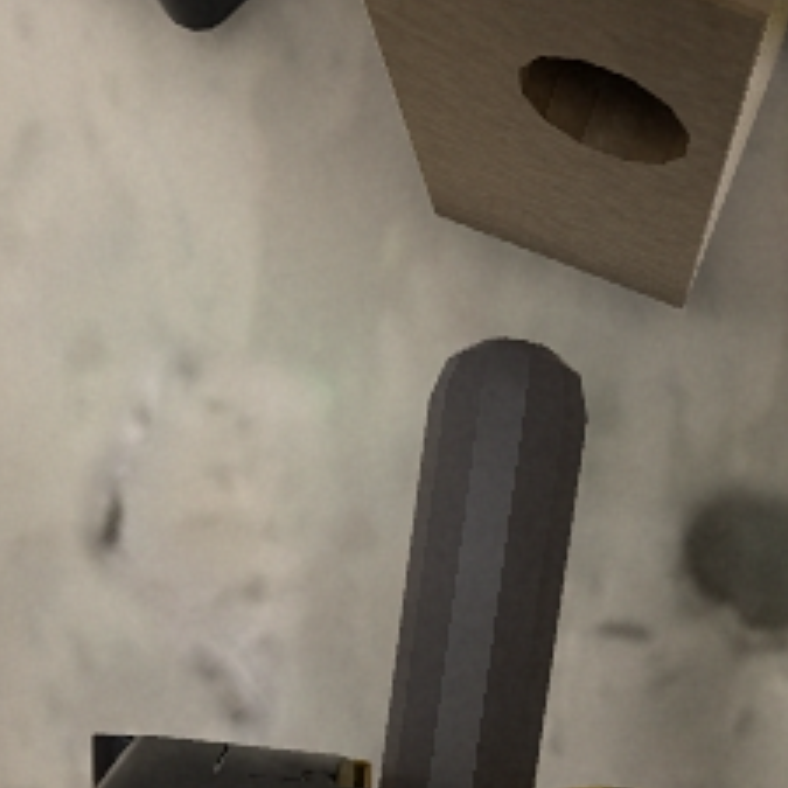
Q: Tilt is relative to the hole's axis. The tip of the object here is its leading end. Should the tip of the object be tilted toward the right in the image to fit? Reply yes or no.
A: yes

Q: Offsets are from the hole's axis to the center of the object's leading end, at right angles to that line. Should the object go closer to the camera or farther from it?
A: Closer

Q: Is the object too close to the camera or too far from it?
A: Too far

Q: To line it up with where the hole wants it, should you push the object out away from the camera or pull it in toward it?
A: Pull in

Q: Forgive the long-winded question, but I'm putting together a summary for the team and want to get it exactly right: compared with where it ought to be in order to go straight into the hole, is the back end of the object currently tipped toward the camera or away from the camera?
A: Toward
